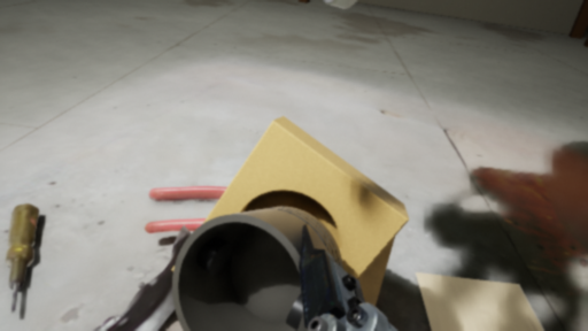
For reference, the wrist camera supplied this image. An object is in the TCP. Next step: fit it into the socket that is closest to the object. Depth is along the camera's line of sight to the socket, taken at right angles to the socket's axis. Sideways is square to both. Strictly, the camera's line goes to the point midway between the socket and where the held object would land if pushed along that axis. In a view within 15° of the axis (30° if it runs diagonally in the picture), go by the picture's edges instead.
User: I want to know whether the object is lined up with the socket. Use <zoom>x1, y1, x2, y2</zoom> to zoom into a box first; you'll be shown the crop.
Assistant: <zoom>180, 91, 420, 331</zoom>
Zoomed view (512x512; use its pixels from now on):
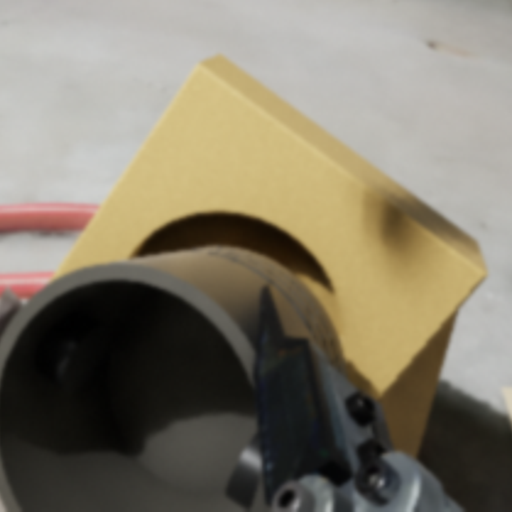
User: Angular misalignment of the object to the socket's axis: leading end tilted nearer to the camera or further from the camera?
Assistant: Further
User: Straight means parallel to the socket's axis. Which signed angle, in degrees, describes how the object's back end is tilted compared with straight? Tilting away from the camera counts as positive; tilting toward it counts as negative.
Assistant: -7°
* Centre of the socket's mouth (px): [224, 324]
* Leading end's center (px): [222, 375]
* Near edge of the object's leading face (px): [280, 263]
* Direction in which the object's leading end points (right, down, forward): [0.35, 0.03, 0.94]
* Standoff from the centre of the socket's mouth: 25.9 mm
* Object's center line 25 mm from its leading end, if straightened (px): [199, 427]
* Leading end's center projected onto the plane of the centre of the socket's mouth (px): [241, 332]
